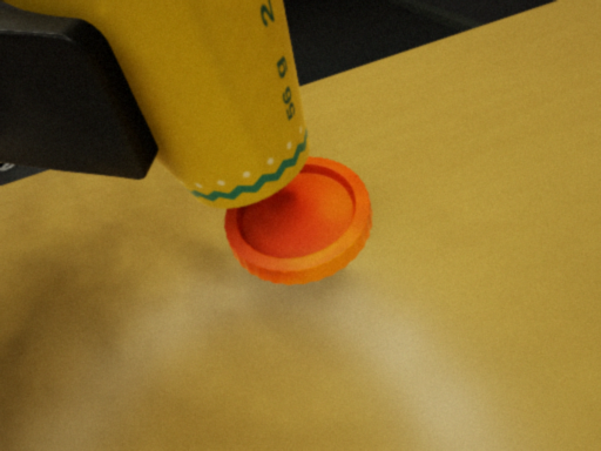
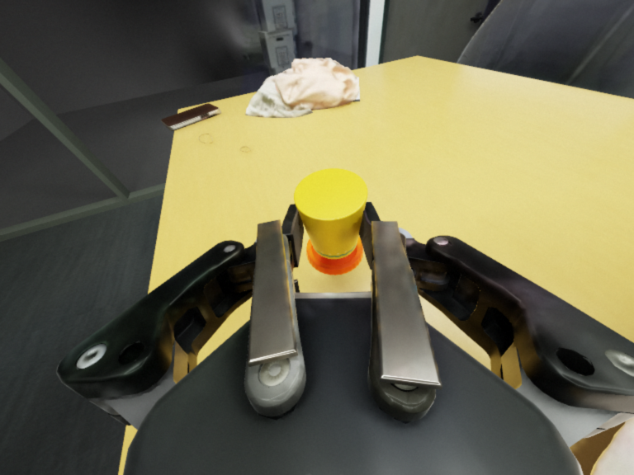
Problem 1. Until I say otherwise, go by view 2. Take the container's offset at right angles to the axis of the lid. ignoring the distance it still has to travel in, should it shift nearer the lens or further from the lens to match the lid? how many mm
further from the lens, 9 mm

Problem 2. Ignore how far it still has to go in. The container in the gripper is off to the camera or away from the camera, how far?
To the camera, 9 mm.

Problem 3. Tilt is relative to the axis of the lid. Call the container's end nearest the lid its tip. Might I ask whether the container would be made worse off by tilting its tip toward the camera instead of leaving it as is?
No

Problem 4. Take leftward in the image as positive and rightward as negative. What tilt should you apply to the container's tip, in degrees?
1.5°

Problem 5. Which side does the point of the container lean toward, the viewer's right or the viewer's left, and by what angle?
The viewer's right, 1.5°

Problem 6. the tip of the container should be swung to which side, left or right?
left
